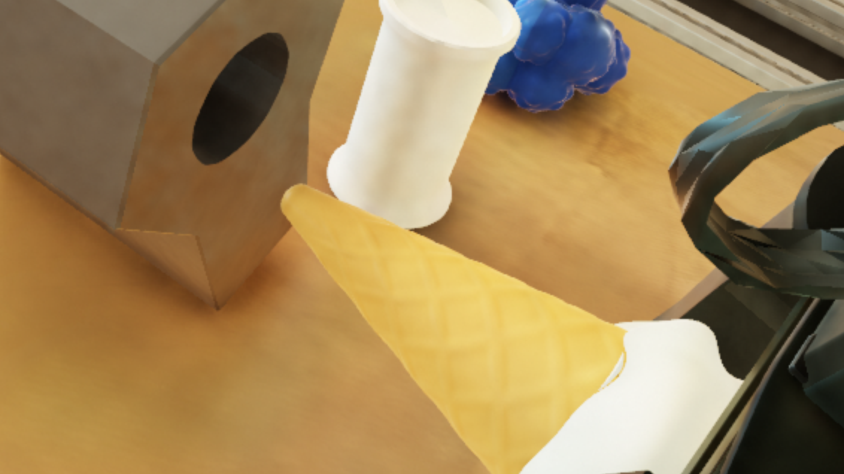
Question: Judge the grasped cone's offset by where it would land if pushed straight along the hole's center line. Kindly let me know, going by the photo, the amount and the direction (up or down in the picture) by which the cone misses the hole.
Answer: Down, 8 mm
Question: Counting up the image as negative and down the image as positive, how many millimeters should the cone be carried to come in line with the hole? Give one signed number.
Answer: -8 mm
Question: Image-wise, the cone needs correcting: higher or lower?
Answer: Higher
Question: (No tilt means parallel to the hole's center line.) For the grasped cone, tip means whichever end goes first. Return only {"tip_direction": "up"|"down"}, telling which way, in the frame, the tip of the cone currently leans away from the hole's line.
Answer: {"tip_direction": "up"}
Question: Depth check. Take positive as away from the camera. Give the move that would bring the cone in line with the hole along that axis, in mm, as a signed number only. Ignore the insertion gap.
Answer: -8
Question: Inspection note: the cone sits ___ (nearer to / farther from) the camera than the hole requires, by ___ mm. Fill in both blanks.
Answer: Farther from, 8 mm
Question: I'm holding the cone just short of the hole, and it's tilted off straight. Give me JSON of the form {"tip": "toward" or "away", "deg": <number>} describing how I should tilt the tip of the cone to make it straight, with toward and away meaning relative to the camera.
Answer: {"tip": "away", "deg": 6.9}
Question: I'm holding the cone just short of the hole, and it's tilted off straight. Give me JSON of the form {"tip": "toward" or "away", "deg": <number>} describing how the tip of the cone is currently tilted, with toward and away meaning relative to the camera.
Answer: {"tip": "toward", "deg": 6.9}
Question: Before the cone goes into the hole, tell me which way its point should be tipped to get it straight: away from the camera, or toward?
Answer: Away
